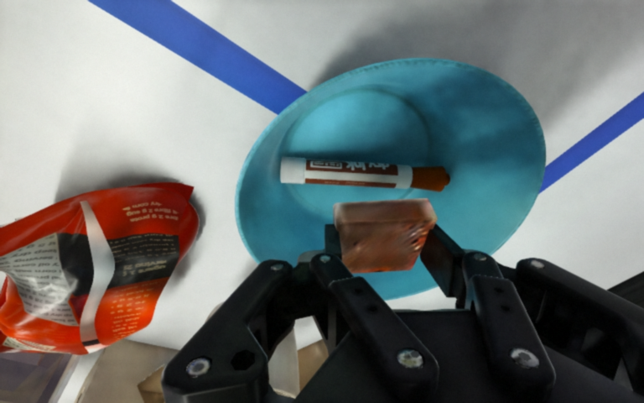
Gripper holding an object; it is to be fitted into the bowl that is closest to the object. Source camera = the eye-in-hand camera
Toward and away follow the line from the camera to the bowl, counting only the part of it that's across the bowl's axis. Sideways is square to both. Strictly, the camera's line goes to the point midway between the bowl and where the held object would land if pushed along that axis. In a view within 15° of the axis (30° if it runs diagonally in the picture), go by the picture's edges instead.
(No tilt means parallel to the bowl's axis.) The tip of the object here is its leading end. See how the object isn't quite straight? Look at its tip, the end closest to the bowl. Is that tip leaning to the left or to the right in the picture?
Right
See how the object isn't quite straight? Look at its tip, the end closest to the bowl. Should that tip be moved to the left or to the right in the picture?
Left
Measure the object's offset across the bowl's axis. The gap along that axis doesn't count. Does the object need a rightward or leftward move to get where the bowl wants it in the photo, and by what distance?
Rightward, 8 mm
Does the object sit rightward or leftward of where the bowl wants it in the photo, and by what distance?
Leftward, 8 mm
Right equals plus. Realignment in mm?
8 mm
